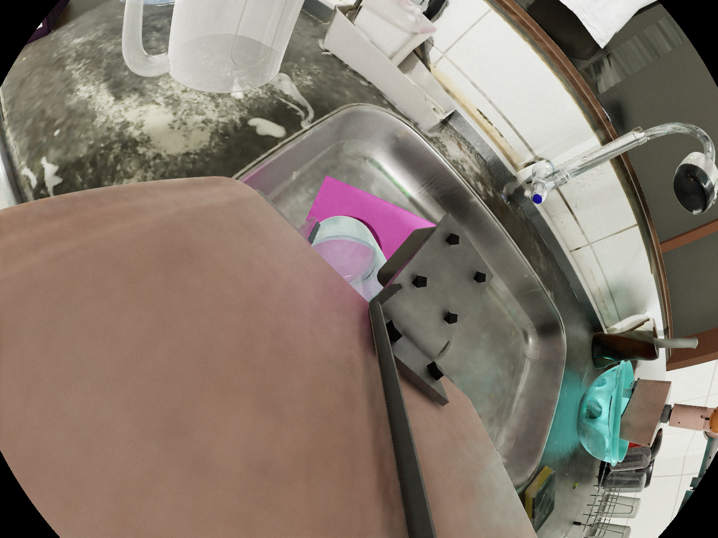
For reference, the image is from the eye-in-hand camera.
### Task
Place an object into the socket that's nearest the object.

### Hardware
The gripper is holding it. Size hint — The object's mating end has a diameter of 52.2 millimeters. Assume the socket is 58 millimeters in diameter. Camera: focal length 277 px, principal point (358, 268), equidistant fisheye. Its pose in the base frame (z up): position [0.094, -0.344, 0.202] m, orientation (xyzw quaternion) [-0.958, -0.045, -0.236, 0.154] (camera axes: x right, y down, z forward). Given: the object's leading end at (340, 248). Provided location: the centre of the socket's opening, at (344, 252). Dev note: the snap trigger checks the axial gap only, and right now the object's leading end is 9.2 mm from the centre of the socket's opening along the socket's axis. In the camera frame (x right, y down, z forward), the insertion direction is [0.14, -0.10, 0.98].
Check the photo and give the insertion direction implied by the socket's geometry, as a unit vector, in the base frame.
[0.54, 0.41, -0.73]
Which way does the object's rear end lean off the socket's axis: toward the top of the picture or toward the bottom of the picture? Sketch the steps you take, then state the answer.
Leading end at (340, 248)
30 mm back along its center line: (340, 263)
If it were straight, that would be at (331, 250)
The difference has a component of 12.9 px toward the bottom of the picture
At about 1.56 px/mm, that's 12.9 / 1.56 = 8.3 mm
Its rear end leans asin(8.3 / 30) = 16° that way, so its leading end points toward the top of the picture
=> down
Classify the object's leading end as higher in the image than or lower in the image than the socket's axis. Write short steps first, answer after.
Leading end at (340, 248), socket at (344, 252)
Gap along the axis ≈ 9.2 mm
Pushed straight in, it lands at (343, 248)
Its miss has a component of 4.1 px toward the top of the picture
Scale that way ≈ 1.28 px/mm
Offset = 4.1 / 1.28 = 3.2 mm
=> higher
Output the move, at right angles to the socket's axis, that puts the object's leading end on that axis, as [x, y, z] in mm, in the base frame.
[1.4, -2.9, -0.7]
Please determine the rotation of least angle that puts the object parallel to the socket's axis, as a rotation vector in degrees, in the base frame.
[-11, -9, -13]
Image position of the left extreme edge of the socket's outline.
(308, 252)
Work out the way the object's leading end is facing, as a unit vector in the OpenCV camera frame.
[-0.05, -0.38, 0.93]
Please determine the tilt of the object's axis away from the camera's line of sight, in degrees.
18°
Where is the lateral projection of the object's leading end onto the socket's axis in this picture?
(342, 253)
